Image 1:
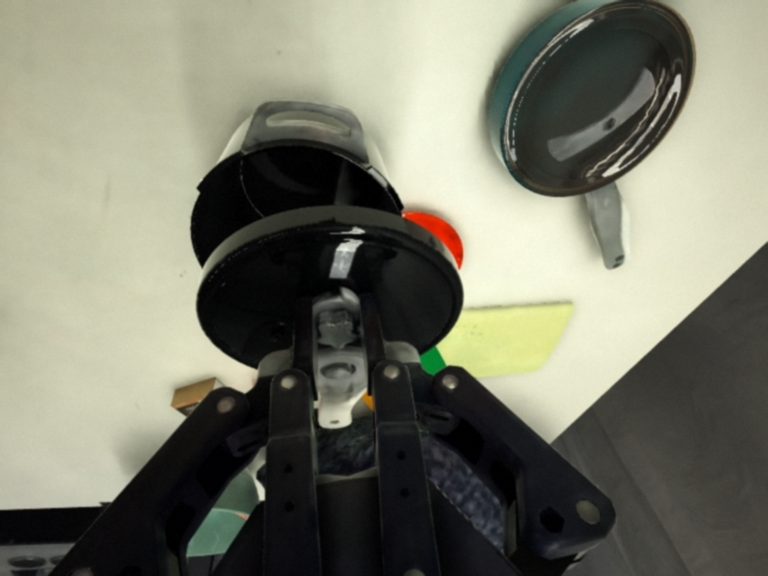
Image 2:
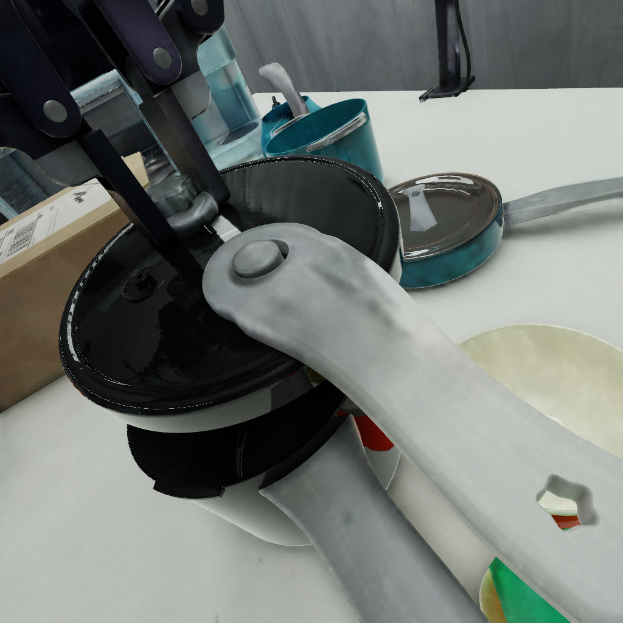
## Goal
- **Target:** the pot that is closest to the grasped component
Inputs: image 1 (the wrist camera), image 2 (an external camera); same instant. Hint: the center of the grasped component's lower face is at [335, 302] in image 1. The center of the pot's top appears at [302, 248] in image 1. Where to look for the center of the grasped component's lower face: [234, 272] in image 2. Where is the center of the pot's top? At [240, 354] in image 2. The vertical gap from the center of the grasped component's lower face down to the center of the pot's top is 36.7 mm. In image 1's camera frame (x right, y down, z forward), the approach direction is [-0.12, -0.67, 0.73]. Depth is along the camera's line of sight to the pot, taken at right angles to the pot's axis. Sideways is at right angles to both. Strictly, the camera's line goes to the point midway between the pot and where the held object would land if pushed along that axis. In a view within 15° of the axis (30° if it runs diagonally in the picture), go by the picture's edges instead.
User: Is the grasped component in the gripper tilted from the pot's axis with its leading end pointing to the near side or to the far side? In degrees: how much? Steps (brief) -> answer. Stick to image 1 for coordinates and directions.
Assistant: If it were straight, the grasped component would be seen about 44° from end-on
It's seen about 54° from end-on
Its rear end leans 54 - 44 = 10° to the far side, so its leading end points to the near side
So: Near side, 10°
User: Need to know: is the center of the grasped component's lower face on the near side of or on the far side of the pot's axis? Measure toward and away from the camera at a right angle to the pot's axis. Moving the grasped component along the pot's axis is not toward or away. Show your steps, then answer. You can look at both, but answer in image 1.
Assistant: Image 1: leading end at [335, 302], pot at [302, 248]
Image 2: leading end at [234, 272], pot at [240, 354]
Let g be the gap along the axis, d the offset away from image 1's camera, and s the offset to the right in image 1
s ≈ 16.7 mm
In image 1 it looks 25.6 mm out along the axis: 0.6 g + 0.8 d - 0.05 s = 25.6
In image 2 it looks 25.8 mm out along the axis: 0.79 g - 0.61 d + 0.01 s = 25.8
Solving: g = 36.7 mm, d = 5.5 mm
So: Far side
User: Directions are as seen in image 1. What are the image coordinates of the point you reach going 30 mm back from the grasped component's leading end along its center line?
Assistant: [337, 356]
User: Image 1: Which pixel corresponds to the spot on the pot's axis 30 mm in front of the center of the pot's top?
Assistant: [301, 284]
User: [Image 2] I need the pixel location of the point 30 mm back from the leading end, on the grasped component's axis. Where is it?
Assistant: [193, 204]
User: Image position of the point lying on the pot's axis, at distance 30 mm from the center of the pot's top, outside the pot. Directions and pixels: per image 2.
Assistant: [202, 306]
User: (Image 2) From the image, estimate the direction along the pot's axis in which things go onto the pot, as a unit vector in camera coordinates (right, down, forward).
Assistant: [0.37, 0.69, 0.62]
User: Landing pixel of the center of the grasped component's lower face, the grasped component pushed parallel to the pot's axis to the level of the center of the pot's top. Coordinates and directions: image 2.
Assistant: [276, 336]
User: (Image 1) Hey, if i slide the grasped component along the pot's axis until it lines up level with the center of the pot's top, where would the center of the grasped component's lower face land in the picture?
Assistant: [333, 257]
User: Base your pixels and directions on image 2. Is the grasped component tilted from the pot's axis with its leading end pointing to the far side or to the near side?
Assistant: Far side
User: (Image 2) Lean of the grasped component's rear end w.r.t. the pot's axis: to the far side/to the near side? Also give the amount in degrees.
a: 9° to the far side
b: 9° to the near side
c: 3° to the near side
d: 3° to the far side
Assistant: b
